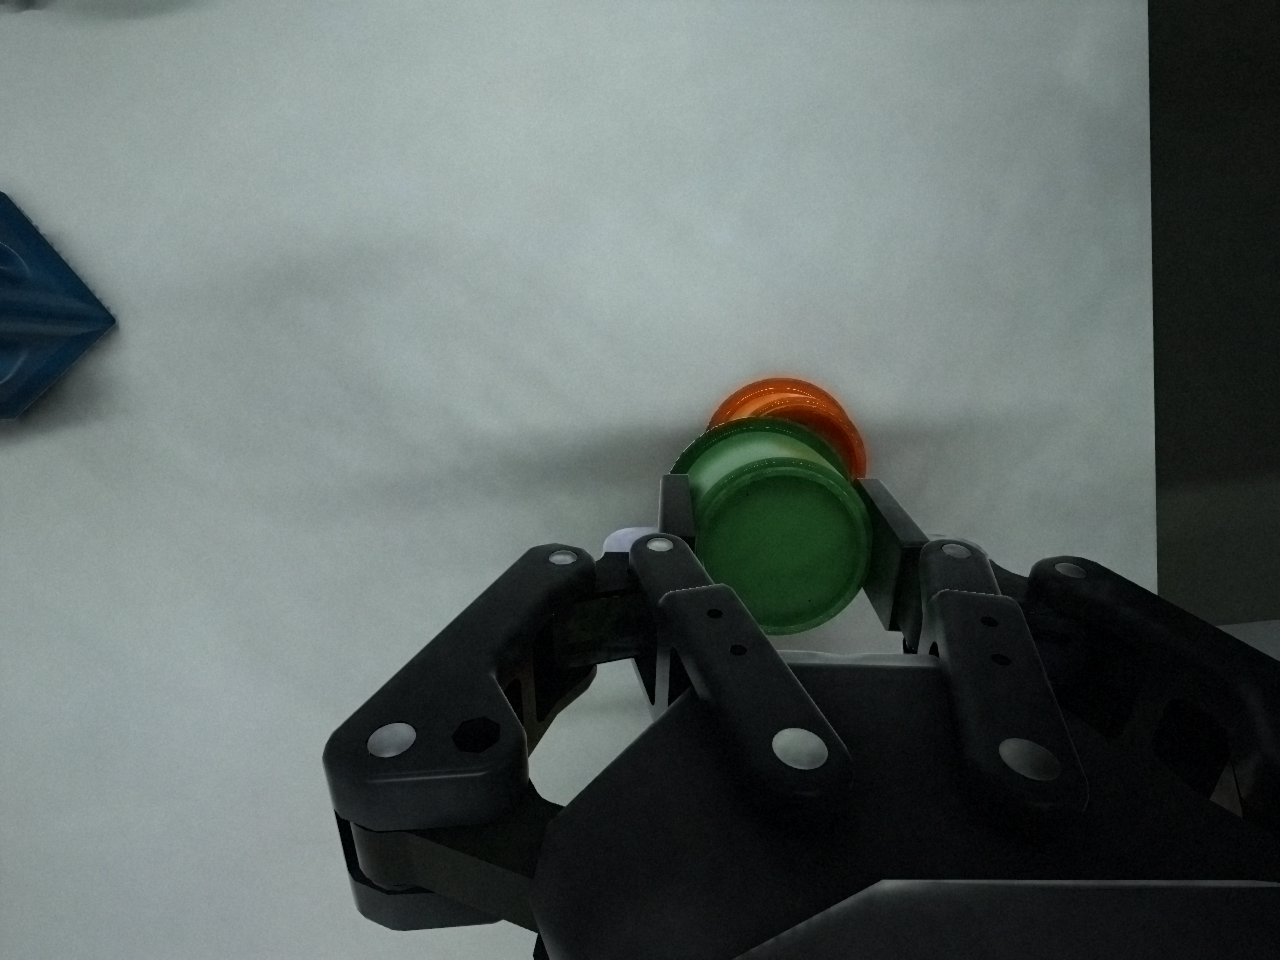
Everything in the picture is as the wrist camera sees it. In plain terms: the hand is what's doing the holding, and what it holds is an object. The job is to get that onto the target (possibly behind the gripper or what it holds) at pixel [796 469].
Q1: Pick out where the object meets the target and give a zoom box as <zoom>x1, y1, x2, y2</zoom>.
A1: <zoom>560, 290, 950, 680</zoom>
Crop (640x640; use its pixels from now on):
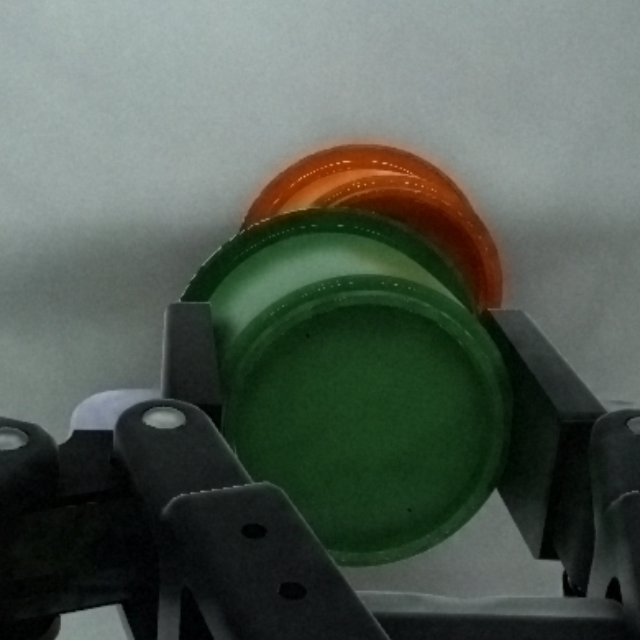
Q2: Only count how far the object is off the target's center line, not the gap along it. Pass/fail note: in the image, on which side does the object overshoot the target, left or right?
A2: Left
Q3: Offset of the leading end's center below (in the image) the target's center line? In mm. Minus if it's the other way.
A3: 11.8
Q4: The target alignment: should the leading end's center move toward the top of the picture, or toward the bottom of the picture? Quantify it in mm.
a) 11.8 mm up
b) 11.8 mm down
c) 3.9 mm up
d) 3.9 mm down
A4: a
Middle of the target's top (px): (388, 294)
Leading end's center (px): (323, 363)
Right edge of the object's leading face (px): (482, 364)
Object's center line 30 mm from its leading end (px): (354, 416)
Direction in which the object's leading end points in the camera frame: [0.02, -0.21, 0.98]
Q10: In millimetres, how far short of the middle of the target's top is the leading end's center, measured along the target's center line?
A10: Unclear from nearly end-on: about 0 to 12 mm. A look from the side would help.
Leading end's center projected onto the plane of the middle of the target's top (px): (320, 359)
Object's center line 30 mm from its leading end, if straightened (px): (350, 407)
